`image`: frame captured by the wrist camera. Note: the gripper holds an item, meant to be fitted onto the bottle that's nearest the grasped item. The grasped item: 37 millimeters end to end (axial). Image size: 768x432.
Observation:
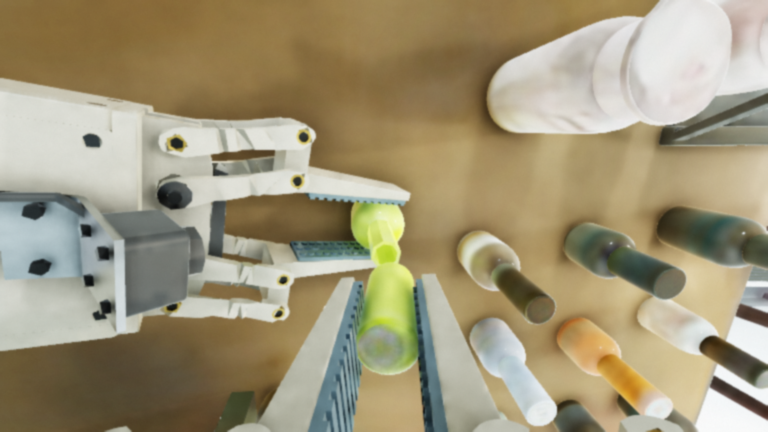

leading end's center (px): (391, 282)
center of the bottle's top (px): (385, 255)
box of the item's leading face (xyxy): [368, 261, 413, 302]
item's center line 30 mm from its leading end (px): (388, 333)
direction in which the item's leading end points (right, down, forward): [0.05, -0.27, 0.96]
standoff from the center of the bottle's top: 18 mm

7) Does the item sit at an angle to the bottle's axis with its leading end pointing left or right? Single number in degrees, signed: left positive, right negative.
-8

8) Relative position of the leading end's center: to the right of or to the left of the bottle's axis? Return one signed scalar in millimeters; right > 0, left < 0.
-1

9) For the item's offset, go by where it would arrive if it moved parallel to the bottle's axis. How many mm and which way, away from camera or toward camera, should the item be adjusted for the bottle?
3 mm toward the camera.

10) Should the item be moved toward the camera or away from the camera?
toward the camera
